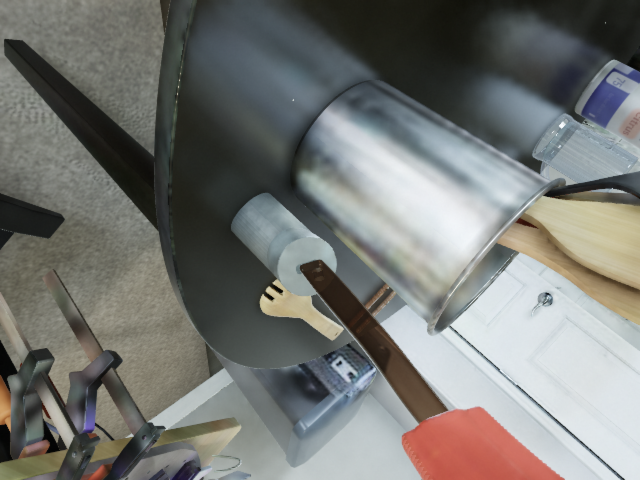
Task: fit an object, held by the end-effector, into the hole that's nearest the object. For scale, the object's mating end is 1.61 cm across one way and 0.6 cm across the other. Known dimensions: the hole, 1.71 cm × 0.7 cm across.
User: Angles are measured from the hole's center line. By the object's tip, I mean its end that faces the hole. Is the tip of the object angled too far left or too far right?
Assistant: Too far right

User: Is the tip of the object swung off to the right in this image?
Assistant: Yes.

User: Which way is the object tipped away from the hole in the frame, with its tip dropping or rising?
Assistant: rising

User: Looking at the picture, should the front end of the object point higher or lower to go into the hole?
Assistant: lower

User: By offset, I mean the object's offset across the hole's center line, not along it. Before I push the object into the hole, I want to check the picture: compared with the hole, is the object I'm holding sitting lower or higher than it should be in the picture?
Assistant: higher

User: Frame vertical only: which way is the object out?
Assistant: Toward the top
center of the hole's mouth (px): (307, 266)
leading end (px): (310, 265)
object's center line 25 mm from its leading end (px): (321, 277)
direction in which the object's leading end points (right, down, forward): [-0.27, -0.25, 0.93]
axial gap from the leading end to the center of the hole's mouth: 11.6 mm
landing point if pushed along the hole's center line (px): (305, 260)
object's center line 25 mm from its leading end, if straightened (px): (322, 275)
